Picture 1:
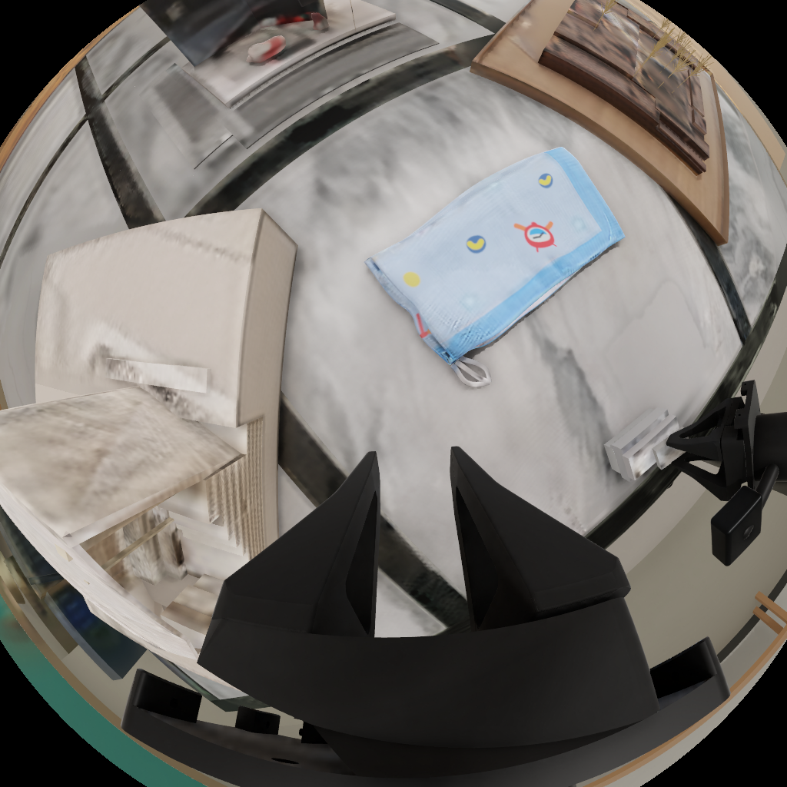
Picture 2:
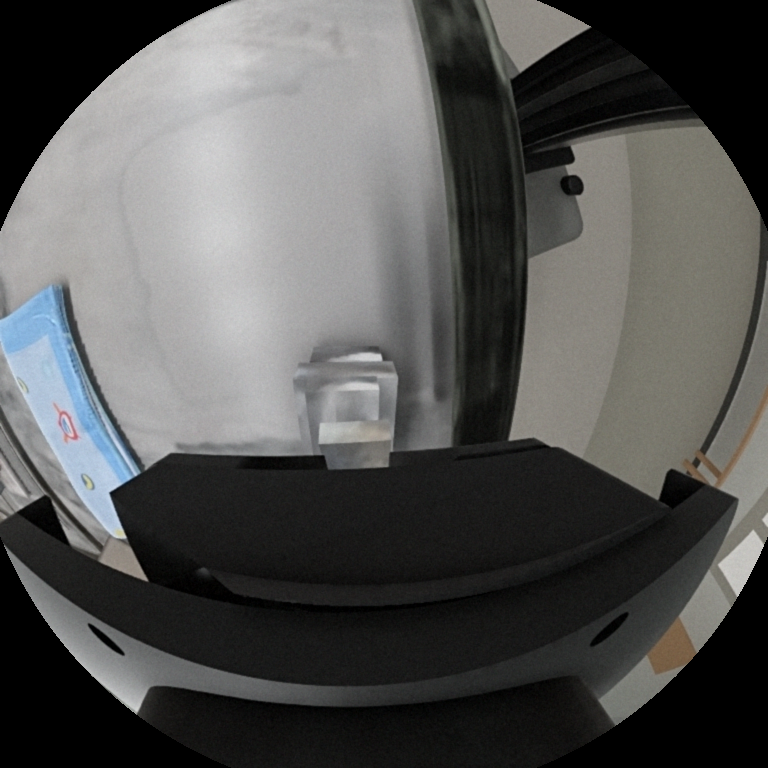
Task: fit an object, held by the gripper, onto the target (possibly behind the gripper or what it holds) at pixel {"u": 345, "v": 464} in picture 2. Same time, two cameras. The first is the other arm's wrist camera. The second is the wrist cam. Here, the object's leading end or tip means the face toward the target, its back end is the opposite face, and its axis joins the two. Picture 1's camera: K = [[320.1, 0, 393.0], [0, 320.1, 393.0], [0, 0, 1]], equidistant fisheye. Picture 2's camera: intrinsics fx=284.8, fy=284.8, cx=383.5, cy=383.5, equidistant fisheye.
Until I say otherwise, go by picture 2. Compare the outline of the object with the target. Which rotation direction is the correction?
Clockwise
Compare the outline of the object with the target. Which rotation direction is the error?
Counterclockwise
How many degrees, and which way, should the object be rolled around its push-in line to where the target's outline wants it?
3° clockwise.
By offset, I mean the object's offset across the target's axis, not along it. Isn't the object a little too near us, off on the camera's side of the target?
Yes
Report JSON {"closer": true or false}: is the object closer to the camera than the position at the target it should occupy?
{"closer": true}
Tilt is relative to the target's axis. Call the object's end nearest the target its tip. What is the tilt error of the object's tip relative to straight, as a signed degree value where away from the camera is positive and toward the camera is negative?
-15°
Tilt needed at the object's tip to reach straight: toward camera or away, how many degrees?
Away, 15°
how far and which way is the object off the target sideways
5 mm right
